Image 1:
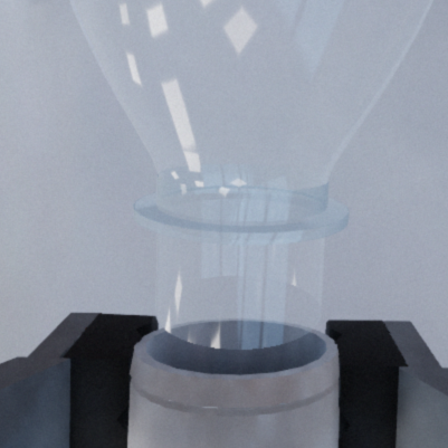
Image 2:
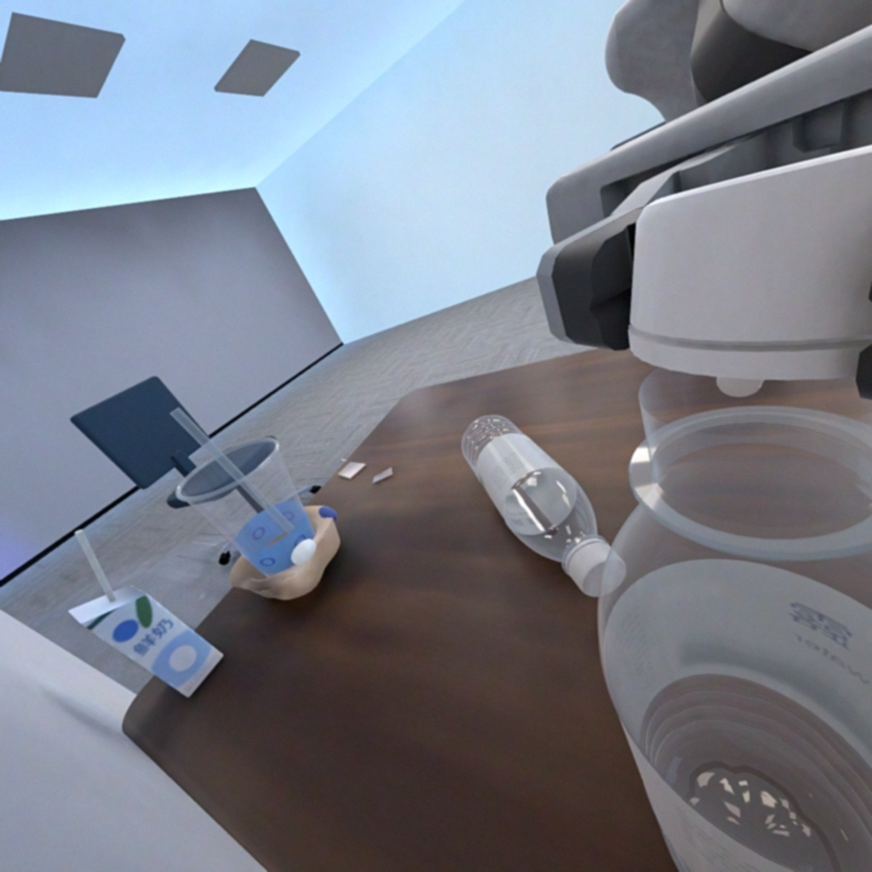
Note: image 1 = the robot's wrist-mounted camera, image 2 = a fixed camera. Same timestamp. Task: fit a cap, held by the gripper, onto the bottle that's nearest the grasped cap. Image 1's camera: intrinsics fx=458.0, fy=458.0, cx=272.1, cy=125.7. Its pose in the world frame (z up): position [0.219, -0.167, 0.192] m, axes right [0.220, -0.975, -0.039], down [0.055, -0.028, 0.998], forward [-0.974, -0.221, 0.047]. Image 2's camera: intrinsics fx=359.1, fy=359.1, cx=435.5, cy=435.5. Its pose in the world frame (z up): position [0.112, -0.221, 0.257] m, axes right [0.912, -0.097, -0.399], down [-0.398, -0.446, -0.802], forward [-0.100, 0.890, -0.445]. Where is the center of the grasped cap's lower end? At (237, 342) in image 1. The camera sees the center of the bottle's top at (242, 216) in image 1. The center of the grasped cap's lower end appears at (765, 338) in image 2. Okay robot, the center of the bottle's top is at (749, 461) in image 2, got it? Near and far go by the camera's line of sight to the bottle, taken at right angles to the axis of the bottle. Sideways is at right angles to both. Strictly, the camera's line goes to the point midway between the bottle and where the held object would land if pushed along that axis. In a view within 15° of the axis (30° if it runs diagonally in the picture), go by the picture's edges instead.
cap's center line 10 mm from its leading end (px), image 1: (235, 413)
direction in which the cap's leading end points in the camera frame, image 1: [0.02, -0.98, 0.17]
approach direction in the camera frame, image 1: [0.04, -1.00, -0.05]
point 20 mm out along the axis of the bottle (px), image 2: (748, 341)
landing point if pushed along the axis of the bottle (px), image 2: (764, 453)
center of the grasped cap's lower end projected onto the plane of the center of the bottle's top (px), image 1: (242, 220)
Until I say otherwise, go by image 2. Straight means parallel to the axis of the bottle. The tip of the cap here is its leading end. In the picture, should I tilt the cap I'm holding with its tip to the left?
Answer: No
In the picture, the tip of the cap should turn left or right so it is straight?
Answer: right
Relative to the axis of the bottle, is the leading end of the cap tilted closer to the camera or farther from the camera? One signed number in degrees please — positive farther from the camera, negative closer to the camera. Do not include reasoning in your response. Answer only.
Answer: -10
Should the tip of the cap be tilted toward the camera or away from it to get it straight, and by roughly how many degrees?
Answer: Away from the camera, 10°
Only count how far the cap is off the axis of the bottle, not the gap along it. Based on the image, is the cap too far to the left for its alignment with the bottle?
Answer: No
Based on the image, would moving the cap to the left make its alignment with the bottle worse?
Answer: No
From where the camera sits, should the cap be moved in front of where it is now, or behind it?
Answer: in front
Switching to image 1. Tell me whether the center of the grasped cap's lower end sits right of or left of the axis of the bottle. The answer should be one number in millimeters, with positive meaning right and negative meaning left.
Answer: 0
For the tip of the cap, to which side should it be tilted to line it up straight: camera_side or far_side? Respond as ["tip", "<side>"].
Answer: ["tip", "camera_side"]
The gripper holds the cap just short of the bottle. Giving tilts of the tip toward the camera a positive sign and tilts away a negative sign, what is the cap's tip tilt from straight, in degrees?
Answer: -13°
